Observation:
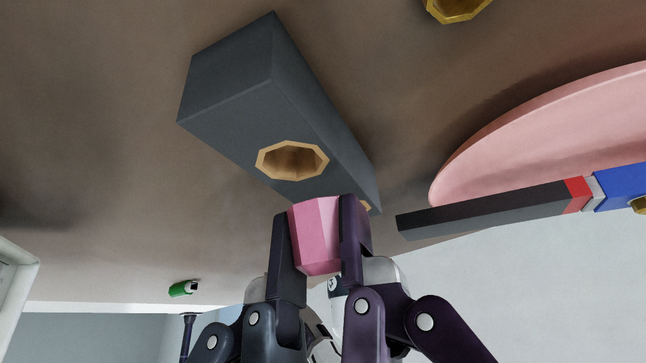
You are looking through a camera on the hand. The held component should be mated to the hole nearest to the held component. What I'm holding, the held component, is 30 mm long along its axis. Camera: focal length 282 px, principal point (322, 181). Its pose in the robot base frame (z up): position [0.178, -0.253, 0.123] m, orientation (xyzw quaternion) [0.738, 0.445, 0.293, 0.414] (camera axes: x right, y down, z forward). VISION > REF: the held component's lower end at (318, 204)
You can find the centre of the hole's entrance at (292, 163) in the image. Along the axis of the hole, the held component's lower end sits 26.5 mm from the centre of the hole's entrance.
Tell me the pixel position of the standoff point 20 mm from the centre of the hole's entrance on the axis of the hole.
(292, 198)
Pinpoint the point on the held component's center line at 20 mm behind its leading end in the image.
(326, 248)
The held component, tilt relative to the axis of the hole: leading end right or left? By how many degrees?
7° left
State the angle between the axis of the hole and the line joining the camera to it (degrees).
57
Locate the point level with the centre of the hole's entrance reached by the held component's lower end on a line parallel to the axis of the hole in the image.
(315, 156)
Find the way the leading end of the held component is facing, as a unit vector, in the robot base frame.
[-0.25, -0.01, -0.97]
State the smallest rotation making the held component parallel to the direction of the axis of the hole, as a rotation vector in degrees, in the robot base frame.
[0, -14, 0]
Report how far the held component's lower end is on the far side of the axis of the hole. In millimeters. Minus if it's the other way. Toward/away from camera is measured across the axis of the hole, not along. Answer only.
-5.3
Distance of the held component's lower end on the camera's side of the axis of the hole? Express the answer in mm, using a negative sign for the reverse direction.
5.3
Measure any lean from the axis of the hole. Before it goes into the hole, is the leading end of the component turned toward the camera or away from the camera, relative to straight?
toward
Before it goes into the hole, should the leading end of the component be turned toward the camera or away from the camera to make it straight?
away
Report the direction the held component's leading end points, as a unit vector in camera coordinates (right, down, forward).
[-0.18, -0.95, 0.28]
